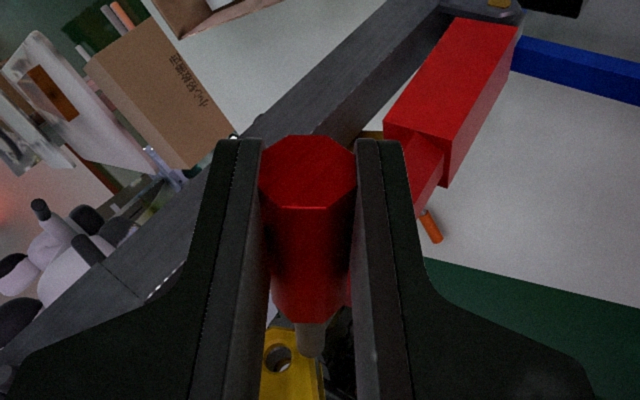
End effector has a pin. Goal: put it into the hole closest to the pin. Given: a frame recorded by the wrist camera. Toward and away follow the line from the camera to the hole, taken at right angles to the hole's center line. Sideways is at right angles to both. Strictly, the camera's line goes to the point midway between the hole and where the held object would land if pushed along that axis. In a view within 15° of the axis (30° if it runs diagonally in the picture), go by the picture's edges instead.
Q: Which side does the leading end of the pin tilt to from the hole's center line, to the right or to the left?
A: Left
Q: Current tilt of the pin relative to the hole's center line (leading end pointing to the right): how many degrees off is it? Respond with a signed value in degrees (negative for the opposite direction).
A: -8
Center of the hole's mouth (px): [276, 356]
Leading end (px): [310, 348]
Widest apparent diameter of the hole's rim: 31 px
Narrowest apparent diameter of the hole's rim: 27 px
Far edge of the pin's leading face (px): [304, 337]
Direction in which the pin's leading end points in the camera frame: [-0.01, 0.64, 0.77]
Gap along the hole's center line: 0.3 cm
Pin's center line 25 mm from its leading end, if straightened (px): [287, 295]
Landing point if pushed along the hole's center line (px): [312, 352]
